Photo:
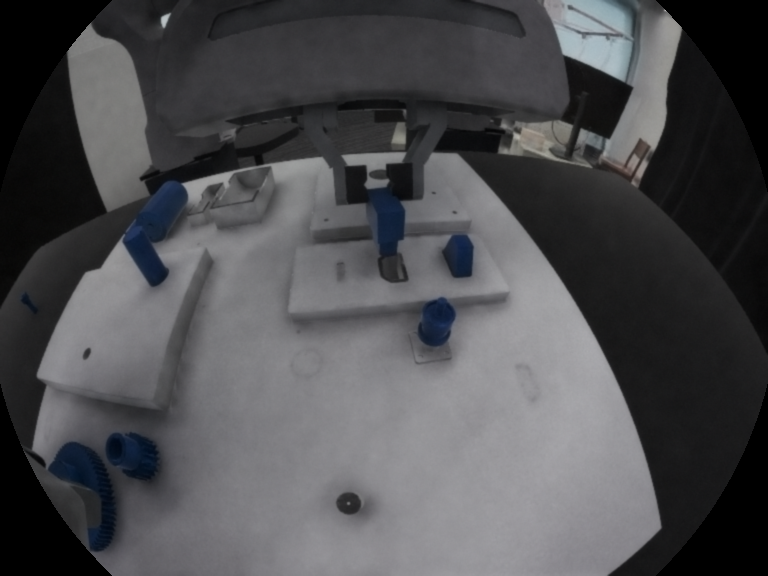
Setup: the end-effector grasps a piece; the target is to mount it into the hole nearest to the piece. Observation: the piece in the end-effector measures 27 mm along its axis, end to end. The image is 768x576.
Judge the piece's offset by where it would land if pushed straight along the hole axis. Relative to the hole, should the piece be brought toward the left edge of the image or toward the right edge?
It should be brought toward the right edge.

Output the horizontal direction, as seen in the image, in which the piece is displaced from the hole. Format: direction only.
left
